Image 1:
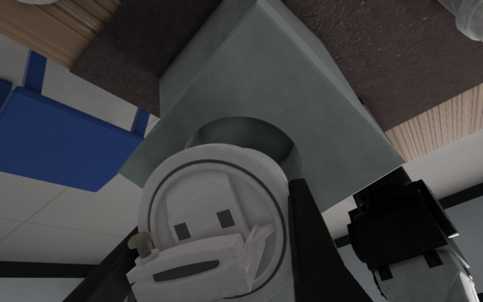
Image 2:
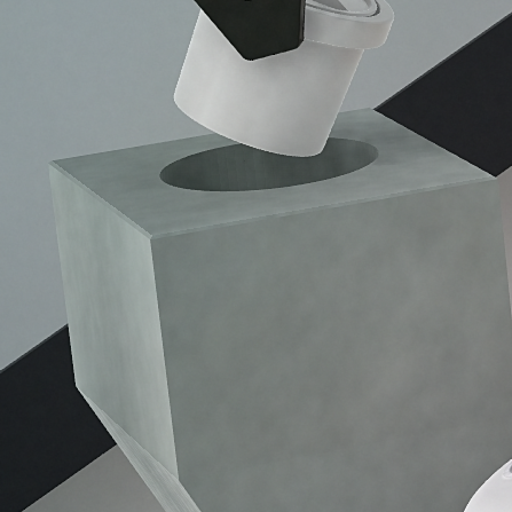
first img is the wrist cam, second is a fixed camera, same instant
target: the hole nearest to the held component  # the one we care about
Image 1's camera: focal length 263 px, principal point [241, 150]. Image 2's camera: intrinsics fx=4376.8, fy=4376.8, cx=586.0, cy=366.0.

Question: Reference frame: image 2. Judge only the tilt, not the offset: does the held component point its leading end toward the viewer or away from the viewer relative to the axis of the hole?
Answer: Away
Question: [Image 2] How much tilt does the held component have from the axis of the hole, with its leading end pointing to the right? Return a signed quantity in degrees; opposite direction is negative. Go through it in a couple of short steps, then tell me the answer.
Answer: Leading end at [248, 122]
10 mm back along its center line: [261, 86]
If it were straight, that would be at [243, 83]
The difference has a component of 17.3 px to the right
At about 4.05 px/mm, that's 17.3 / 4.05 = 4.3 mm
Its tail end leans asin(4.3 / 10) = 25° that way, so its leading end points to the left
=> -25
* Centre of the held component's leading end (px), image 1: [243, 193]
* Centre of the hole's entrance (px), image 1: [241, 171]
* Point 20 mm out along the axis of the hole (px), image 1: [236, 201]
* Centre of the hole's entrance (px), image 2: [269, 163]
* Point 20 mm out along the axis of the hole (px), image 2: [260, 85]
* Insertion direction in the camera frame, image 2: [0.09, 0.96, 0.27]
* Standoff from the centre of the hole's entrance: 10.9 mm
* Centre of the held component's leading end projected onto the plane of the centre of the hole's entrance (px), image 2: [253, 165]
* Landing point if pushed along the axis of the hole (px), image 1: [245, 177]
